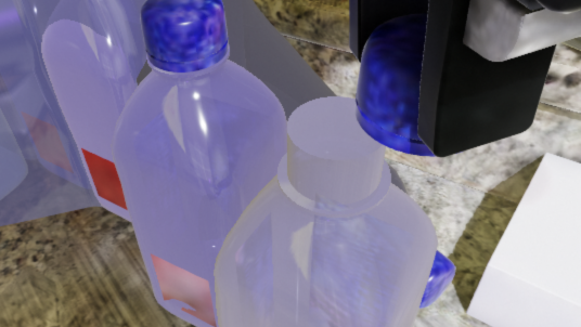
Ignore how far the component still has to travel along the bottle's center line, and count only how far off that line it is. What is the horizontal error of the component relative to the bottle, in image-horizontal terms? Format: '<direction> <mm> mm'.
right 19.4 mm
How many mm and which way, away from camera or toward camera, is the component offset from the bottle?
1.8 mm toward the camera.
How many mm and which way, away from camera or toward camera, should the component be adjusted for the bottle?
1.8 mm away from the camera.
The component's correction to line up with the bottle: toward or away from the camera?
Away
